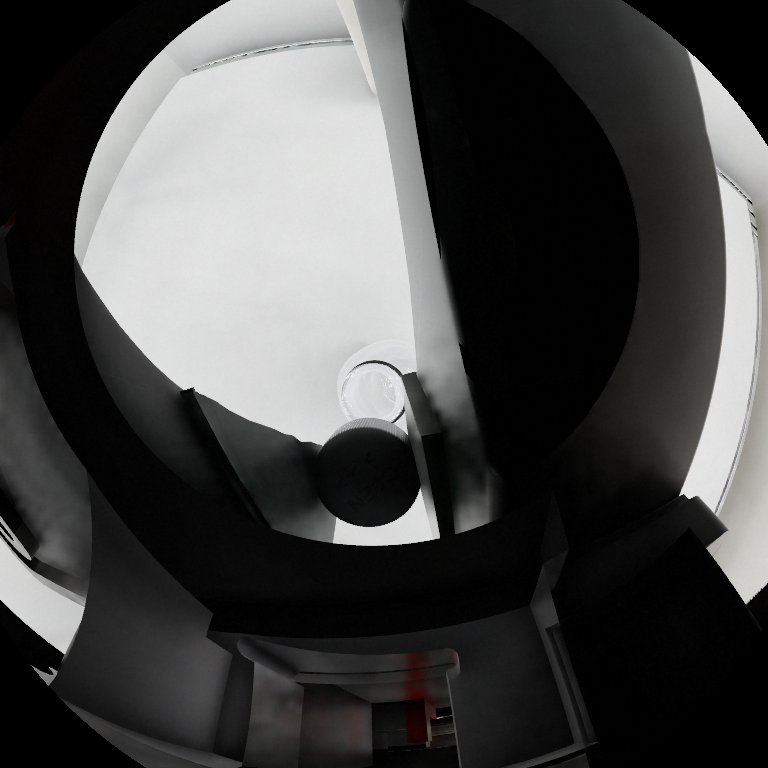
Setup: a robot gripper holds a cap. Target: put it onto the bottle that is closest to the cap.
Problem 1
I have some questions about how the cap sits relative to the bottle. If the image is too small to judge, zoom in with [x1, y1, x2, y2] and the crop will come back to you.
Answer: [280, 330, 520, 570]
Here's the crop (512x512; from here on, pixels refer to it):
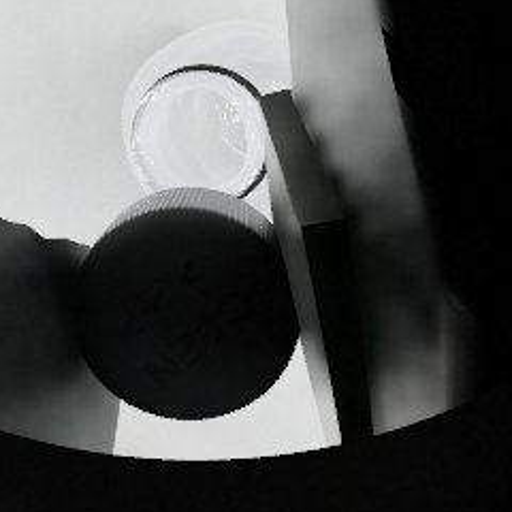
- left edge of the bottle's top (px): (125, 142)
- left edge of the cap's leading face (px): (90, 285)

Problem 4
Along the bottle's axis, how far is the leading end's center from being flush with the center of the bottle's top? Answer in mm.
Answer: Hard to tell when looking along the axis: about 29 to 43 mm. A look from the side would settle it.
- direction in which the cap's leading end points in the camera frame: [0.04, -0.07, 1.00]

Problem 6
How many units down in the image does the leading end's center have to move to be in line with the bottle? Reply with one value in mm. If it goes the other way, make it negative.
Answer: -18.4

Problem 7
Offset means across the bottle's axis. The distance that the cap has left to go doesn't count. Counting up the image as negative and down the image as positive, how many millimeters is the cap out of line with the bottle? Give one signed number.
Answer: +18.4 mm
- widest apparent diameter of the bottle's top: 132 px
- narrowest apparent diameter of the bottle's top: 128 px

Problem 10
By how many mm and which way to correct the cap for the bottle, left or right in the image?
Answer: 6.2 mm left

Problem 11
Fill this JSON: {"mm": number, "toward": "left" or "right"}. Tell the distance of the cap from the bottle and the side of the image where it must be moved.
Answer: {"mm": 6.2, "toward": "left"}
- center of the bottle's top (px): (189, 143)
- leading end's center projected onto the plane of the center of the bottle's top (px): (222, 240)

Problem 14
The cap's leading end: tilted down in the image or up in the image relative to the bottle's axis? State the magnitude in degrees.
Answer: up, 2°
